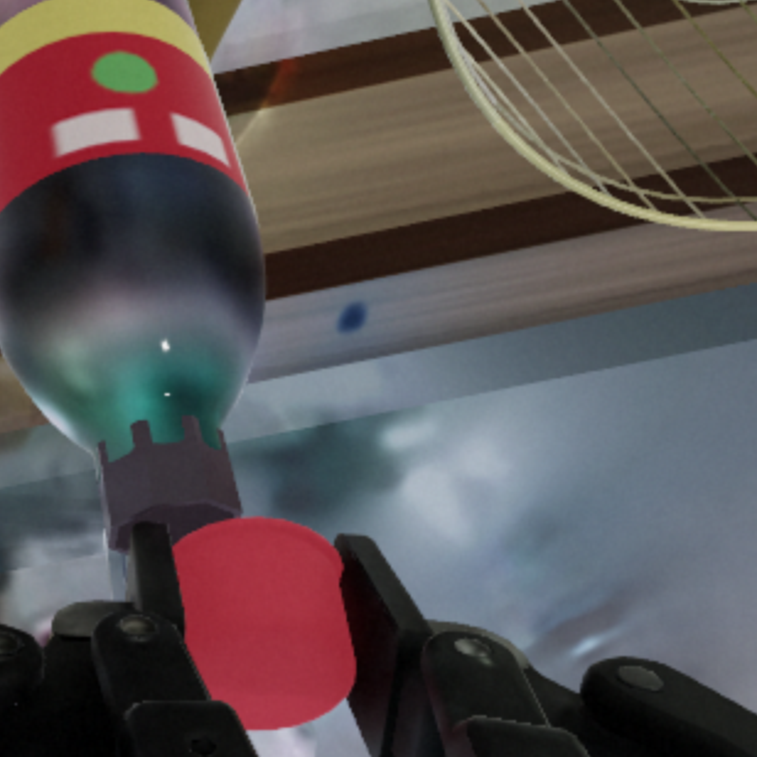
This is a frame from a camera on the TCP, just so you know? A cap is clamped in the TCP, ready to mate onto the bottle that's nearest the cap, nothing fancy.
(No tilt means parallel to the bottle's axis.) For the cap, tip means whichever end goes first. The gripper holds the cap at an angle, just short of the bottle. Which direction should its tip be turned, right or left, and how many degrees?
Left, 7 degrees

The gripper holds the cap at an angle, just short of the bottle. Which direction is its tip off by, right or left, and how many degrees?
Right, 7 degrees

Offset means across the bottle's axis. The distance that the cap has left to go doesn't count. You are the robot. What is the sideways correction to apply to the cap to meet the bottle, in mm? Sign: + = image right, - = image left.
-11.2 mm

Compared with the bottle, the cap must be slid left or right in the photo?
Left

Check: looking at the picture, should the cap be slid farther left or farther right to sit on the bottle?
Farther left

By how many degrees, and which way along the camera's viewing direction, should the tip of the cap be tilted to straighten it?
20° toward the camera

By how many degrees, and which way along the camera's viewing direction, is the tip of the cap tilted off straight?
20° away from the camera

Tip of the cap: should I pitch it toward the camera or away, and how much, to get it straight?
Toward, 20°
